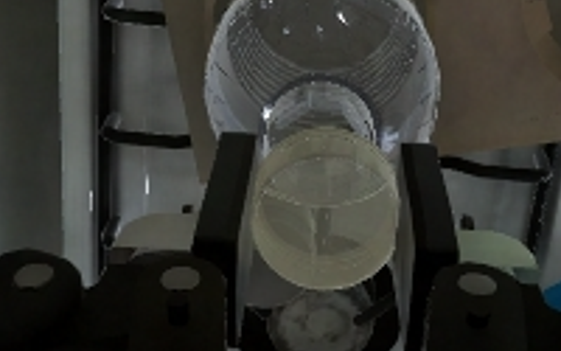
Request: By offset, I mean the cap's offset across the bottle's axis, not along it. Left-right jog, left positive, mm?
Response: 1.4 mm
